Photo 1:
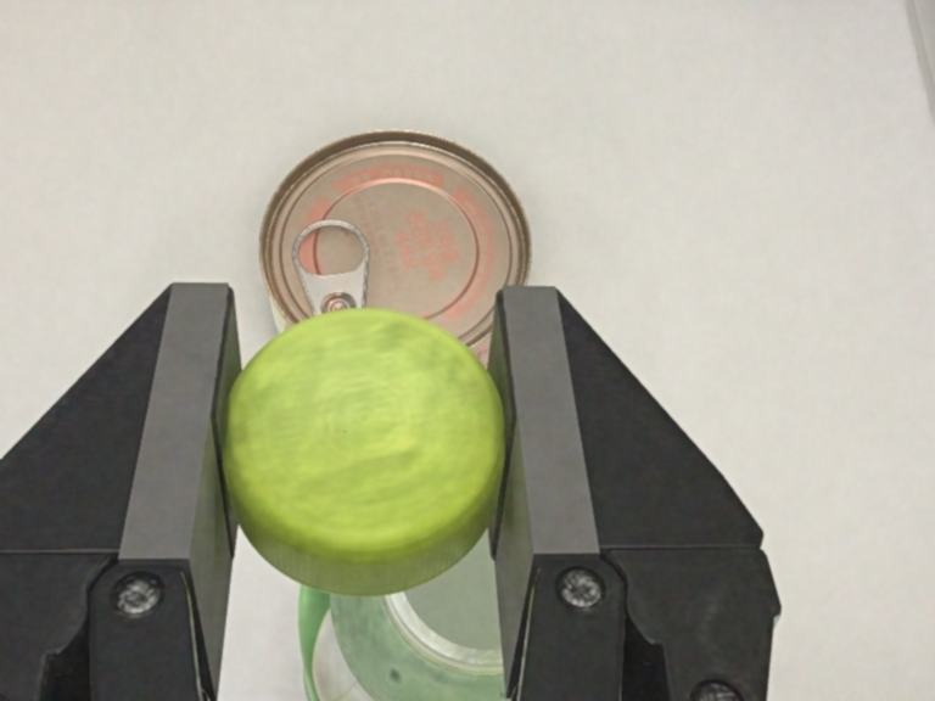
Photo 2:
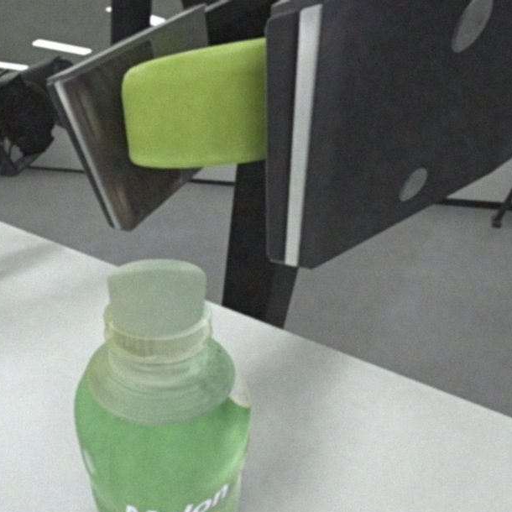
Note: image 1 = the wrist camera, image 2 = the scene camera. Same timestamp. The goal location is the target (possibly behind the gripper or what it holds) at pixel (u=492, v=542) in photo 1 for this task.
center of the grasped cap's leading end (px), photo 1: [366, 467]
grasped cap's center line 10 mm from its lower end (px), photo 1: [364, 425]
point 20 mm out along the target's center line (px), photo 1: [506, 502]
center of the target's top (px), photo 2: [156, 276]
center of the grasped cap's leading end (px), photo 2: [218, 146]
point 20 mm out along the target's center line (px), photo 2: [154, 194]
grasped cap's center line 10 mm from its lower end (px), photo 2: [220, 69]
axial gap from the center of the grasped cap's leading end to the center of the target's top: 0.0292 m
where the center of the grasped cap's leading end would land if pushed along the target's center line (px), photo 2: [206, 297]
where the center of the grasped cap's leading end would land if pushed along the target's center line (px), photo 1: [370, 532]
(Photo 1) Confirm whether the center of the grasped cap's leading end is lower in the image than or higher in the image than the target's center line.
higher
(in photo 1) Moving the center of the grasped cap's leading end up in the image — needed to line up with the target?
no
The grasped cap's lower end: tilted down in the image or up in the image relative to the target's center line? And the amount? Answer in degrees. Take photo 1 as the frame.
down, 7.7°
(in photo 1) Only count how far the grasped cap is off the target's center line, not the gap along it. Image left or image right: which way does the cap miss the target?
Image left
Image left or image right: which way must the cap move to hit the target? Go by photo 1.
Image right
